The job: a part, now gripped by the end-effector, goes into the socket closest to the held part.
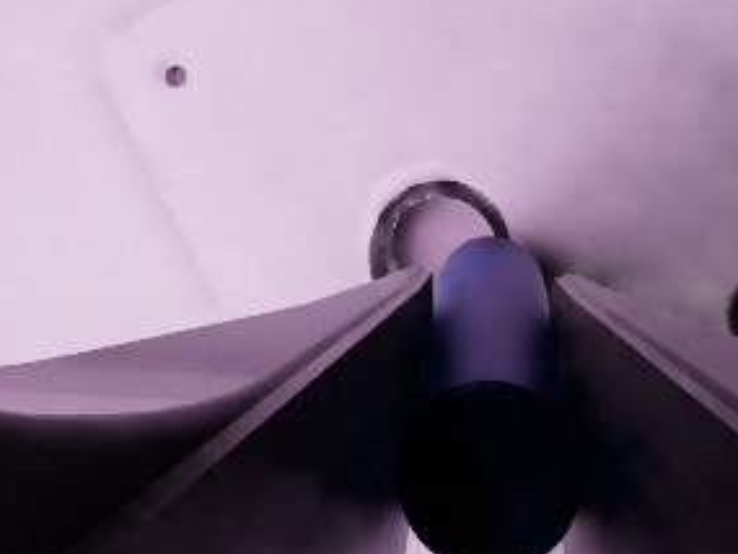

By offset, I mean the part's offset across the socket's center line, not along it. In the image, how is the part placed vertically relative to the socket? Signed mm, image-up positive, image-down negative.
-4 mm
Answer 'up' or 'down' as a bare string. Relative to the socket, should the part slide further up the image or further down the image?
up
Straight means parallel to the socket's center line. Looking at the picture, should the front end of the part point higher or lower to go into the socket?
lower
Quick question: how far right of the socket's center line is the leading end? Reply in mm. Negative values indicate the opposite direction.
7
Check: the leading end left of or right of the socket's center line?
Right
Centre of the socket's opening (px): [441, 254]
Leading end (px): [490, 289]
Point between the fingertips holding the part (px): [485, 303]
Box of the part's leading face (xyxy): [437, 235, 544, 344]
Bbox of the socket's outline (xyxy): [385, 197, 497, 312]
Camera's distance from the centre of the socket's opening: 12.5 cm
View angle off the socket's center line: 13°
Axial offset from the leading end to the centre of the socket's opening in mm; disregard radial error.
Can't tell exactly from nearly end-on: about 0 to 14 mm. A look from the side would settle it.
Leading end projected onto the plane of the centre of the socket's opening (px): [490, 283]
